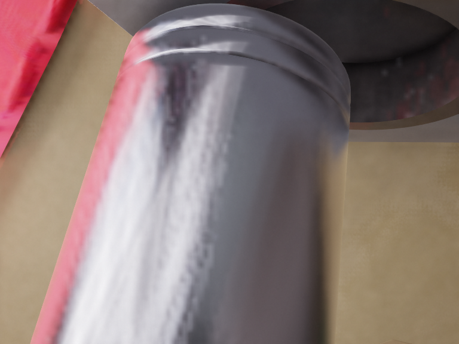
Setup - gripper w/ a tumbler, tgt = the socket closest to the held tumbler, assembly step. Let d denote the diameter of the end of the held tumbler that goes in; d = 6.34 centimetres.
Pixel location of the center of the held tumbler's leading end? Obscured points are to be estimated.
[237, 82]
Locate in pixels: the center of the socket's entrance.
[339, 75]
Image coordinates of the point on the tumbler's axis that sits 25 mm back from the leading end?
[222, 161]
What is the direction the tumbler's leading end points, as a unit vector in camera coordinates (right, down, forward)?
[0.17, -0.92, 0.35]
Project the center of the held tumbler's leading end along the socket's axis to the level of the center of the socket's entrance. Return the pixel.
[242, 59]
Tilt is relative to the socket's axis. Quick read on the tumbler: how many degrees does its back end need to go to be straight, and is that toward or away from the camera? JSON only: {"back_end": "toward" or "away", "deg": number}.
{"back_end": "away", "deg": 8}
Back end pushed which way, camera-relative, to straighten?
Away from the camera.
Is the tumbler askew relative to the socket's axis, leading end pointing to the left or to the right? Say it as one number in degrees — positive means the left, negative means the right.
2
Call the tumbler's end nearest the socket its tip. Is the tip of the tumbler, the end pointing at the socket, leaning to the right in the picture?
No
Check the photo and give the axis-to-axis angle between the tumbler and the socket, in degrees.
8°
